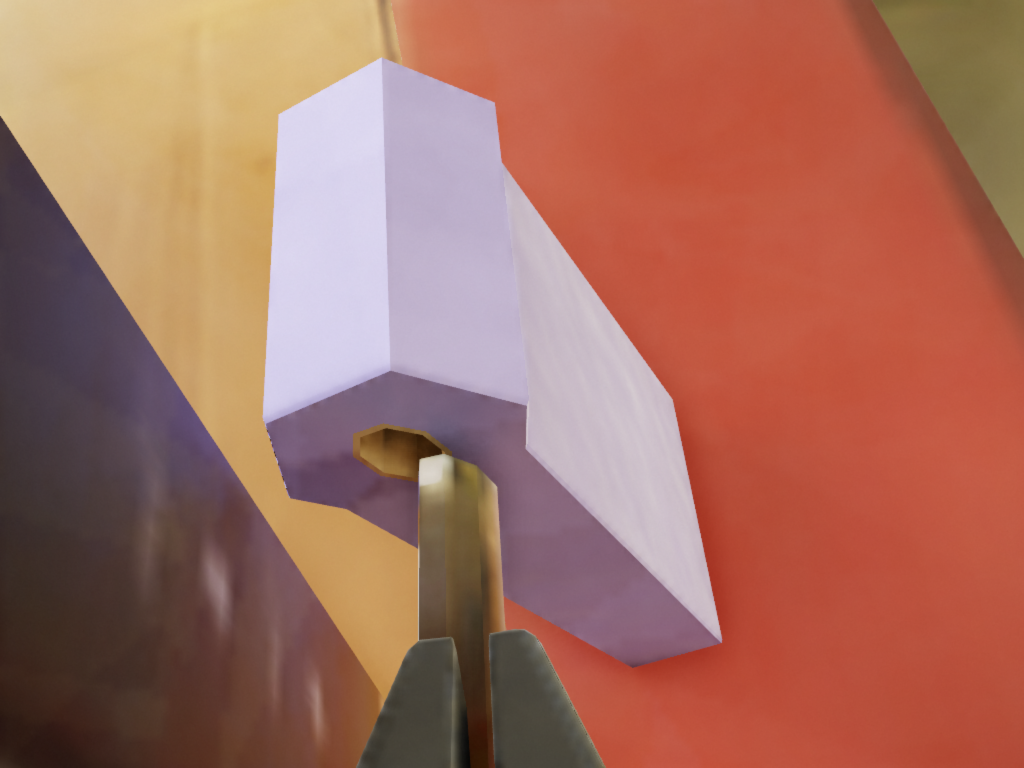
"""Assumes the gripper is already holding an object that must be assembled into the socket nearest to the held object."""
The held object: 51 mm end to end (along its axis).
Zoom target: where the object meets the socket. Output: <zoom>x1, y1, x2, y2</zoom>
<zoom>180, 338, 610, 768</zoom>
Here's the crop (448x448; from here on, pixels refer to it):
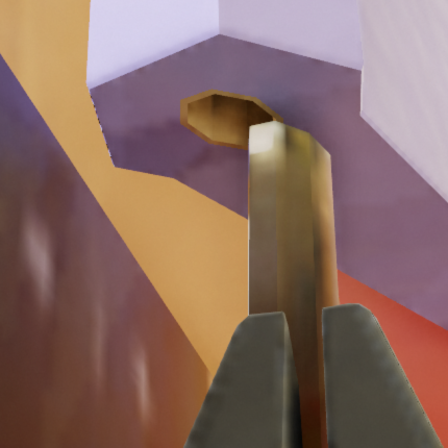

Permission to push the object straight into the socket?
Not yet. Swing the object's rear end 7.5° farther from the camera, pivoting on its leading end. Shift the object 5 mm left. Then guide it straight in.
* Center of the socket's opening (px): (232, 121)
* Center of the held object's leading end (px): (289, 145)
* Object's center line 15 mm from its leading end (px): (293, 287)
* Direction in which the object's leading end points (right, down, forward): [-0.06, -0.73, 0.68]
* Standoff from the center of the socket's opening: 3 mm
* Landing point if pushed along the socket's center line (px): (287, 118)
